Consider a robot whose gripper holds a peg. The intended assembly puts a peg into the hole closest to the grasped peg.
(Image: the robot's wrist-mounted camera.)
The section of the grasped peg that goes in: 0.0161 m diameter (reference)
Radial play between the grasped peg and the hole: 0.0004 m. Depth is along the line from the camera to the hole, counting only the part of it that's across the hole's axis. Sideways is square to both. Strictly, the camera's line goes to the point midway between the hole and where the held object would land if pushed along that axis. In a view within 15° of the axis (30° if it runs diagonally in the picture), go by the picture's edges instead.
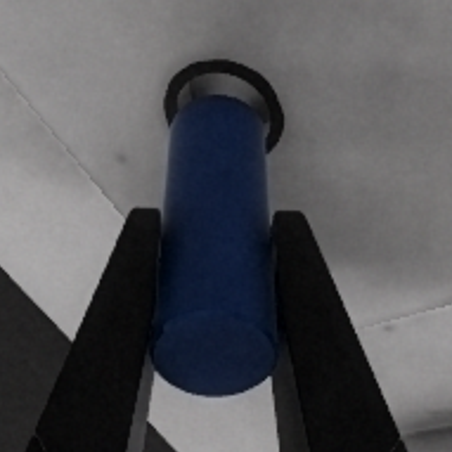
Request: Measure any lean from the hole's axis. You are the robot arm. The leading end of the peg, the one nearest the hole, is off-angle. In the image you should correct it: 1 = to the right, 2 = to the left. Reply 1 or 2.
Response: 1
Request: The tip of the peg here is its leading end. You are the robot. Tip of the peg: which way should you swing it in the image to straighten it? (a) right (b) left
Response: a
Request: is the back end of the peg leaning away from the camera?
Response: no
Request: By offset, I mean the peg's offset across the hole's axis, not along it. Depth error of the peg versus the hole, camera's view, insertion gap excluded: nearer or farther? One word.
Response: nearer
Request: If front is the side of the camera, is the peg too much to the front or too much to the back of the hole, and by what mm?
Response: Too much to the front, 2.0 mm.
